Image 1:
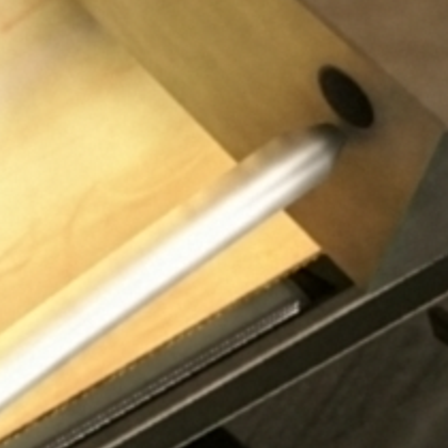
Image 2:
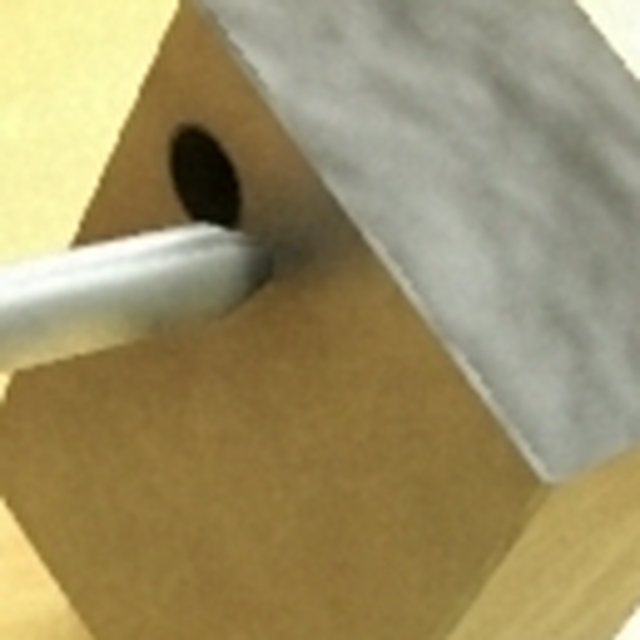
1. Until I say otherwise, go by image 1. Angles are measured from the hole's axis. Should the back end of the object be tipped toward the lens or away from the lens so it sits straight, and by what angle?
Away from the lens, 7°

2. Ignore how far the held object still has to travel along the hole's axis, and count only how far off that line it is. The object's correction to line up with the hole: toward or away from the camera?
Toward

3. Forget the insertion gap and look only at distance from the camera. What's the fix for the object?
Move it toward the camera.

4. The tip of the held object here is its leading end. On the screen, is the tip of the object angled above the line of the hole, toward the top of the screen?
Yes

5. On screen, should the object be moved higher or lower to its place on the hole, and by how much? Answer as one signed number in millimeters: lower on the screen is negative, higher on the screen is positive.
+3 mm
